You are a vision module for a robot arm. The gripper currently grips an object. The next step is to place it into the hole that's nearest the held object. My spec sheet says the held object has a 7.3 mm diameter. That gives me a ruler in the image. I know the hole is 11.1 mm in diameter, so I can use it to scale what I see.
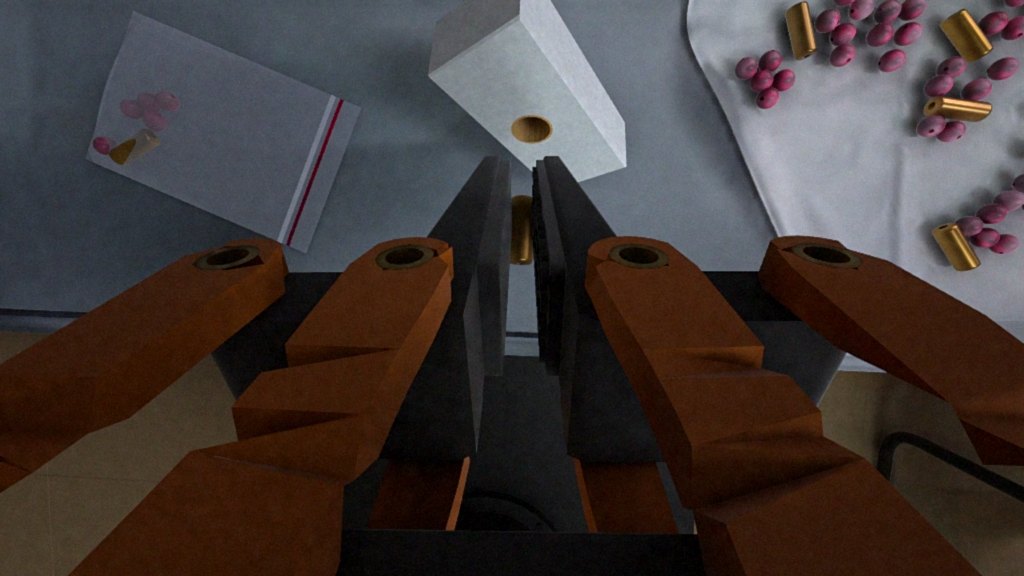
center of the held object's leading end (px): [523, 197]
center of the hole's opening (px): [531, 130]
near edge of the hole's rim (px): [532, 116]
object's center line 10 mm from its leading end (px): [521, 231]
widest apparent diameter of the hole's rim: 37 px
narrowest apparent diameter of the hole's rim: 25 px
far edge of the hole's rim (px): [531, 142]
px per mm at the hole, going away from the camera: 2.3
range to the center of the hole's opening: 12.6 cm
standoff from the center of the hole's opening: 21.5 mm
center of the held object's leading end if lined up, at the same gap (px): [528, 192]
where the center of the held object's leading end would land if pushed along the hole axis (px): [526, 136]
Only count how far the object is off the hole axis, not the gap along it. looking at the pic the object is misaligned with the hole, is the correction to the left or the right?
to the right
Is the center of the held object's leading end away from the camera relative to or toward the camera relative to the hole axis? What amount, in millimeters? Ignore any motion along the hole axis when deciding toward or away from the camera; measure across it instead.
2.9 mm away
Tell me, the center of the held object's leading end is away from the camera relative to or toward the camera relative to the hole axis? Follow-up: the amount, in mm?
2.9 mm away
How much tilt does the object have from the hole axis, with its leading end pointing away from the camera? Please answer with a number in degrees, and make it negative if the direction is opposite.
-14
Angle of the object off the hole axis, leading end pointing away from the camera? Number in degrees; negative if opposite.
-14
